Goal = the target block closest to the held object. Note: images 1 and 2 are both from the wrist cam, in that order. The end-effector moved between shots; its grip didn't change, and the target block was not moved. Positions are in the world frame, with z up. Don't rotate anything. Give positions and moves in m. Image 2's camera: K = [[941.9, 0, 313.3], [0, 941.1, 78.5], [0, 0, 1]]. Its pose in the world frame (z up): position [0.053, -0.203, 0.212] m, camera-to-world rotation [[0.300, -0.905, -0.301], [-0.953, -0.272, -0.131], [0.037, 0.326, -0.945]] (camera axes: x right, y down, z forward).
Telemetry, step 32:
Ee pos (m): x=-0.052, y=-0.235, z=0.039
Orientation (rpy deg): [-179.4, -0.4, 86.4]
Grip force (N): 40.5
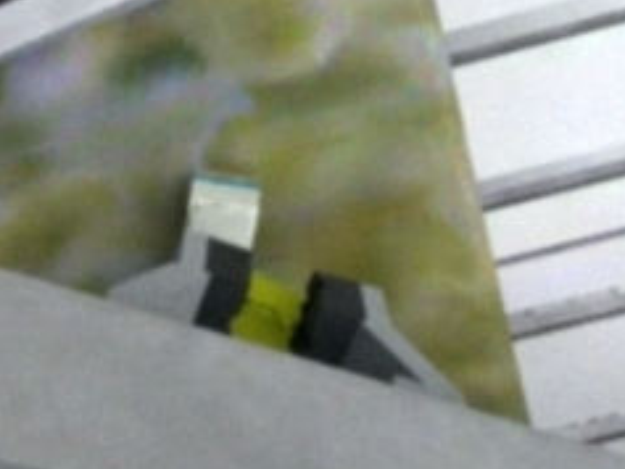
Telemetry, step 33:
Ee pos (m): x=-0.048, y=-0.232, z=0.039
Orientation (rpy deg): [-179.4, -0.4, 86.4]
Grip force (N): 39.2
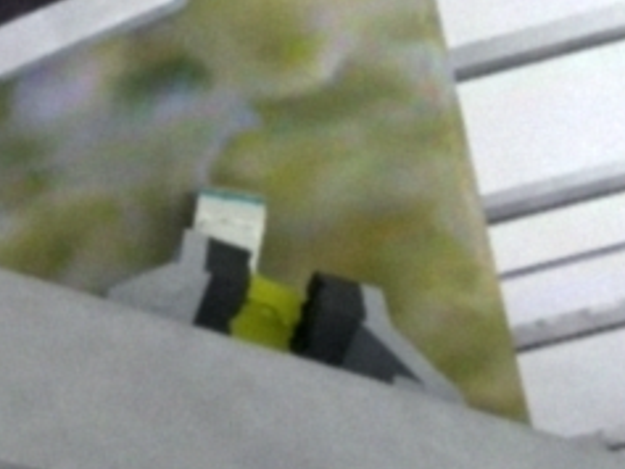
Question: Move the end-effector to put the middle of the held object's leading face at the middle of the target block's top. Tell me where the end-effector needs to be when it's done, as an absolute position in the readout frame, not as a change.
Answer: x=-0.050, y=-0.224, z=0.023
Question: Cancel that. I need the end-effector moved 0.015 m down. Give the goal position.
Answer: x=-0.048, y=-0.232, z=0.024
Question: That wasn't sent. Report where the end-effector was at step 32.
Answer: x=-0.052, y=-0.235, z=0.039
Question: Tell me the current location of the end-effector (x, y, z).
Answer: x=-0.048, y=-0.232, z=0.039
